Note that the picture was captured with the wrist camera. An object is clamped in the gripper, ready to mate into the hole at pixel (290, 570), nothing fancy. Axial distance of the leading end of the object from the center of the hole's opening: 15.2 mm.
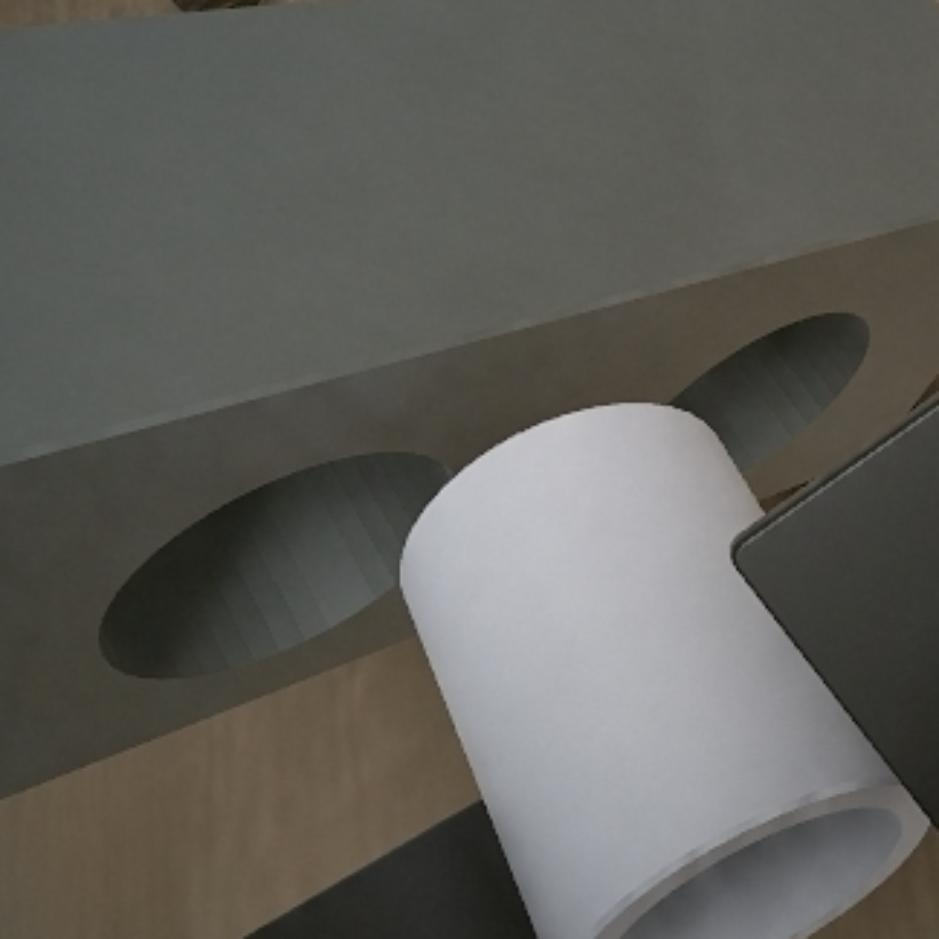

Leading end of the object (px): (567, 524)
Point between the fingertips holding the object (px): (697, 703)
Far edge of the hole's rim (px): (337, 624)
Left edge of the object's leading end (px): (406, 599)
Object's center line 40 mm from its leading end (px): (752, 895)
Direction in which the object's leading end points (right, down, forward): [-0.43, -0.71, 0.56]
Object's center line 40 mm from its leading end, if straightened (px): (797, 891)
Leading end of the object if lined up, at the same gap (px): (354, 692)
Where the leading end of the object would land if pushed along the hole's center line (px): (492, 404)
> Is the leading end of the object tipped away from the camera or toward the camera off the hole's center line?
Away
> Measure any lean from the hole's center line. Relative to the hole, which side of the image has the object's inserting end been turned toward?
Right
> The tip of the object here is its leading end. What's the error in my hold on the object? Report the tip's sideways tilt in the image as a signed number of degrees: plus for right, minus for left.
6.0°
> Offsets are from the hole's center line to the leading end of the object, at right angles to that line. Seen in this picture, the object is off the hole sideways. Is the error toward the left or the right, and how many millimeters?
Toward the right, 26 mm
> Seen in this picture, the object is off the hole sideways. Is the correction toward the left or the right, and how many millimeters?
Toward the left, 26 mm
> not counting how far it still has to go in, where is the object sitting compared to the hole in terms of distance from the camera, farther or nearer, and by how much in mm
nearer, 11 mm
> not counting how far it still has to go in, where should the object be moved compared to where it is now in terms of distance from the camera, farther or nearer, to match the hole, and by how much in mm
farther, 11 mm
